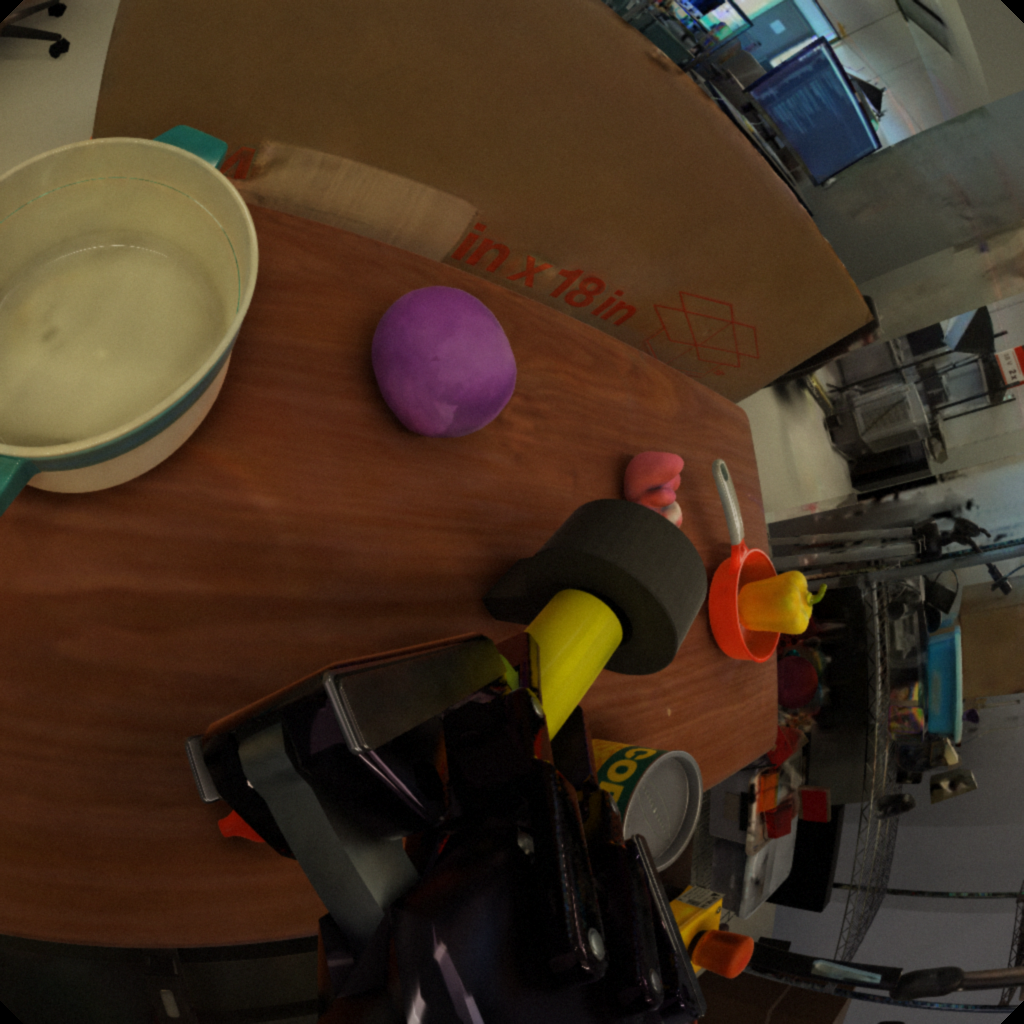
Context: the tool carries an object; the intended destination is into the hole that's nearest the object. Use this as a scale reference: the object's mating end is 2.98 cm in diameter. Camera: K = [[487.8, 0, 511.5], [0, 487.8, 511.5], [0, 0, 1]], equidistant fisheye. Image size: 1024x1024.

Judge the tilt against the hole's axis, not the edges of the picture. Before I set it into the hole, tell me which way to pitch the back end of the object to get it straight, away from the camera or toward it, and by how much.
Away from the camera by 3°
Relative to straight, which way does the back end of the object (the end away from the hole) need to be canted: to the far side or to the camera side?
Far side
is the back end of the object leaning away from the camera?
no
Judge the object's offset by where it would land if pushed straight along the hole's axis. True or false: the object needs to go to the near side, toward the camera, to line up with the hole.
False
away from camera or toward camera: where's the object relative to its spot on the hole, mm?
toward camera, 3.1 mm
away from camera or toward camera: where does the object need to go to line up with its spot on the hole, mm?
away from camera, 3.1 mm
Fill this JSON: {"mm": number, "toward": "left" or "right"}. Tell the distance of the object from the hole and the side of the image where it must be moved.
{"mm": 2.2, "toward": "right"}
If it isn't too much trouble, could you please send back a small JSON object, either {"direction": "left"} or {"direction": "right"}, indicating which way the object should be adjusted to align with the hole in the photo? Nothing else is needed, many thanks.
{"direction": "right"}
